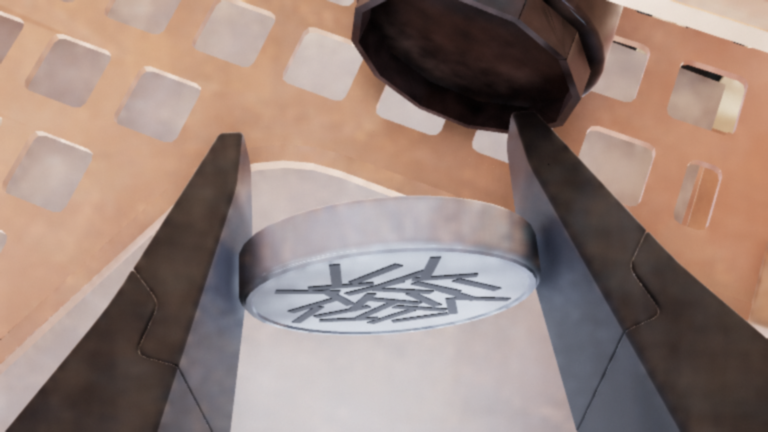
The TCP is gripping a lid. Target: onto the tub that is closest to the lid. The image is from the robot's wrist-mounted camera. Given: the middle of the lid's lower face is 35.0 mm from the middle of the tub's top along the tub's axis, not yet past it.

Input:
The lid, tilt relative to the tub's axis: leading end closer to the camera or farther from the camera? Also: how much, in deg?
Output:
4° farther
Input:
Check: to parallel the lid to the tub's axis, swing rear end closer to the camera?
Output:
No
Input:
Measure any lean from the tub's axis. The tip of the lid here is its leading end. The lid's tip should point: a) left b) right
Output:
b
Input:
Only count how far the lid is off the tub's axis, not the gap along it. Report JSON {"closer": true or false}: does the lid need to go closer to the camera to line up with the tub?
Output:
{"closer": true}
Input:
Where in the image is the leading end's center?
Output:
[387, 250]
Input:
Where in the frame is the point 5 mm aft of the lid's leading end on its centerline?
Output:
[389, 279]
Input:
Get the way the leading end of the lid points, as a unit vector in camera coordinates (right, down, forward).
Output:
[-0.07, -0.93, 0.36]
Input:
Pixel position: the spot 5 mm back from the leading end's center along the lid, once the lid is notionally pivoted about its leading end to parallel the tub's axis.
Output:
[375, 277]
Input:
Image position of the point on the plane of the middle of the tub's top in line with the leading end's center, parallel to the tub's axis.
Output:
[460, 75]
